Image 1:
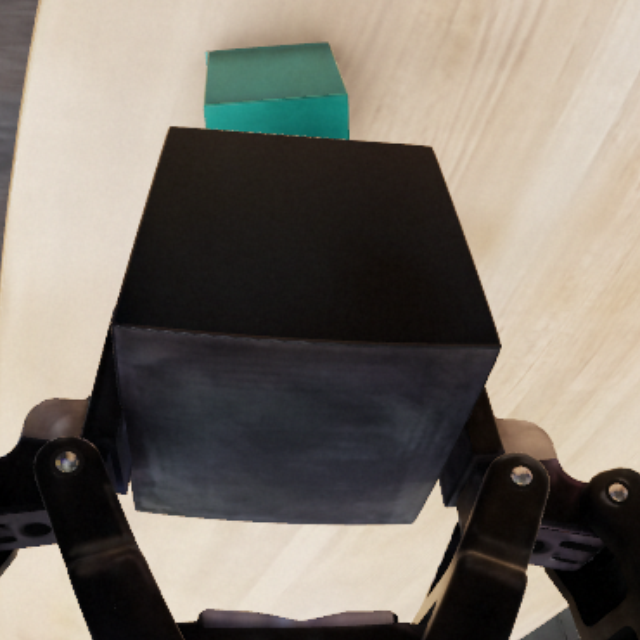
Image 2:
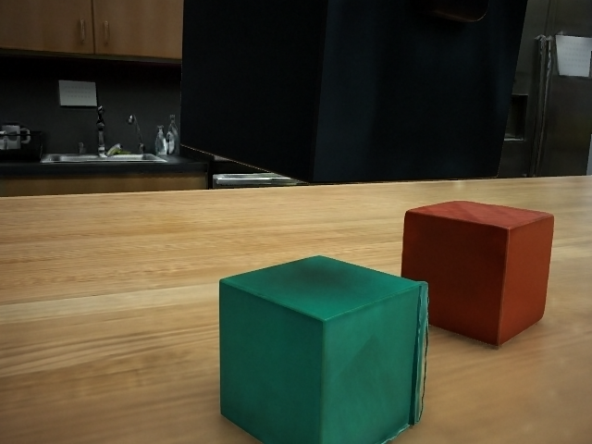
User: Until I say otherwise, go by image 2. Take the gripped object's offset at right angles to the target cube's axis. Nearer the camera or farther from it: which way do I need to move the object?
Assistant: Nearer the camera.
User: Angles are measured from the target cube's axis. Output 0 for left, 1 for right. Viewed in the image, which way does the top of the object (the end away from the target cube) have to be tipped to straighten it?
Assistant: 0
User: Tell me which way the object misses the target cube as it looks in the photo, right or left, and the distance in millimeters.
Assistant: Right, 2 millimeters
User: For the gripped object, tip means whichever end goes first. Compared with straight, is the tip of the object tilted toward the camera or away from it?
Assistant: The tip is tilted 1.7° away from the camera.
